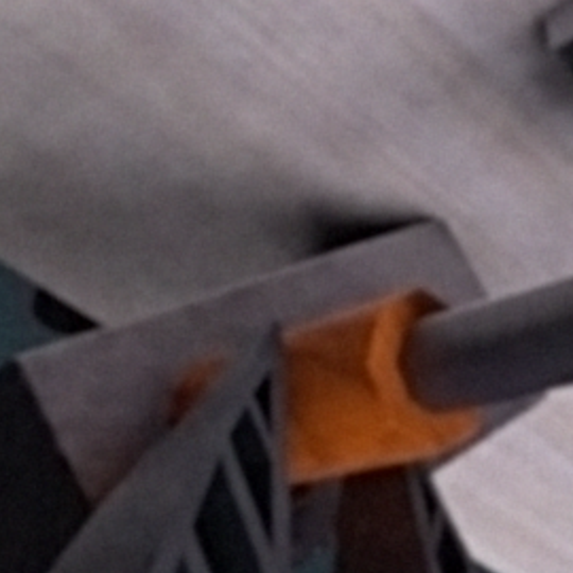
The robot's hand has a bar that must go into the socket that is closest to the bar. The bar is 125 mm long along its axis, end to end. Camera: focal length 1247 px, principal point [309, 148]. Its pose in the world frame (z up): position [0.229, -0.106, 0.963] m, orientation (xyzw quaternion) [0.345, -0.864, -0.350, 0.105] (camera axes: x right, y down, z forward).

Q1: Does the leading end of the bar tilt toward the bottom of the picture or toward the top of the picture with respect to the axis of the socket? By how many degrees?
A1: up, 10 degrees

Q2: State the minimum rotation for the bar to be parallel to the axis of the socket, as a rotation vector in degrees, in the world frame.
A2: [16, 0, 0]

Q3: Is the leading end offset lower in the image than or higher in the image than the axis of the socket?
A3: higher

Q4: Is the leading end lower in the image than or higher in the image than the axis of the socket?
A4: higher

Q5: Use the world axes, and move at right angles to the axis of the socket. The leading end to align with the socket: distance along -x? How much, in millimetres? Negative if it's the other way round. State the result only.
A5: 10

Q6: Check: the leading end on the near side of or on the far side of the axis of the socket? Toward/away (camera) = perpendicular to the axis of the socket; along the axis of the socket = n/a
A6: near side

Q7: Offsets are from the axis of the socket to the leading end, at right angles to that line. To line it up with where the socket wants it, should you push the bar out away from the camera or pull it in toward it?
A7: Push out

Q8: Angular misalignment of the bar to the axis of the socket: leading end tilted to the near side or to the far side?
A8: far side

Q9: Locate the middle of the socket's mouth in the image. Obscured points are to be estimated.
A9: [263, 444]

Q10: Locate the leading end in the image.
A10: [224, 423]

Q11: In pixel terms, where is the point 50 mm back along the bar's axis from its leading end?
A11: [507, 346]

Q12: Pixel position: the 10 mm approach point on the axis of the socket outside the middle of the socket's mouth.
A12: [312, 415]

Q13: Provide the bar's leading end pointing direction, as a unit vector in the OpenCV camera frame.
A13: [-0.63, 0.31, 0.71]

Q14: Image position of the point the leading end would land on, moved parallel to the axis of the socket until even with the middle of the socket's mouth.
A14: [205, 435]

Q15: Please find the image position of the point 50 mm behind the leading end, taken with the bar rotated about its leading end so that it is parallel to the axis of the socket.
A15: [512, 242]
